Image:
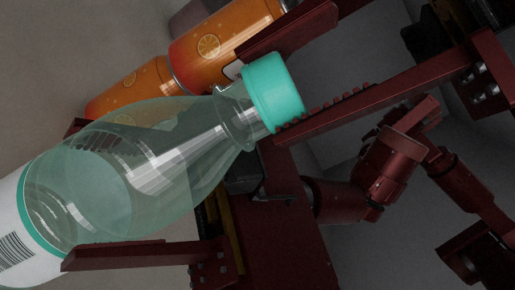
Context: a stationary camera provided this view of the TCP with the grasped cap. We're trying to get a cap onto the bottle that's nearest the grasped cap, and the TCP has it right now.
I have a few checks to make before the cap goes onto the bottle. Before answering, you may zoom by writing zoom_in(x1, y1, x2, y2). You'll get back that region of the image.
zoom_in(190, 40, 340, 190)
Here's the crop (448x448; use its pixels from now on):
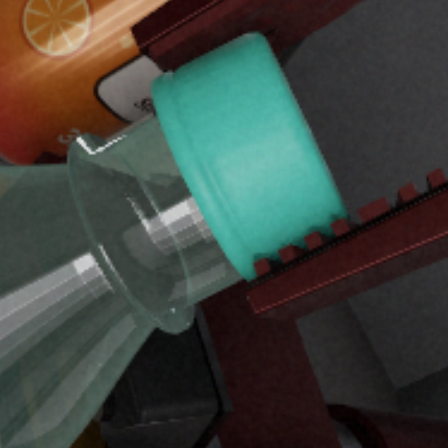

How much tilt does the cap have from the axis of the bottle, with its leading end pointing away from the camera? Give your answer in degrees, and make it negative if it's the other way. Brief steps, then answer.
If it were straight, the cap would be seen about 77° from end-on
It's seen about 82° from end-on
Its back end leans 82 - 77 = 5° farther from the camera, so its leading end points closer to the camera
=> -5

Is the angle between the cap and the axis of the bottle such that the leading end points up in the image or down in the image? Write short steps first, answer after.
Leading end at x=204, y=181
10 mm back along its center line: x=264, y=151
If it were straight, that would be at x=262, y=149
The difference has a component of 2.2 px down in the image
At about 6.84 px/mm, that's 2.2 / 6.84 = 0.3 mm
Its back end leans asin(0.3 / 10) = 2° that way, so its leading end points up in the image
=> up
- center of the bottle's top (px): x=140, y=230
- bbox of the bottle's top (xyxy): [76, 132, 196, 329]
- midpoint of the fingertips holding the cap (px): x=219, y=178
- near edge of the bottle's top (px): x=107, y=249
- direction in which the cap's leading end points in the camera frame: [-0.89, 0.42, 0.20]
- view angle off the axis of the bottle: 72 deg
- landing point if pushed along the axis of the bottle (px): x=135, y=219
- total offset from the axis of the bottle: 1.9 mm
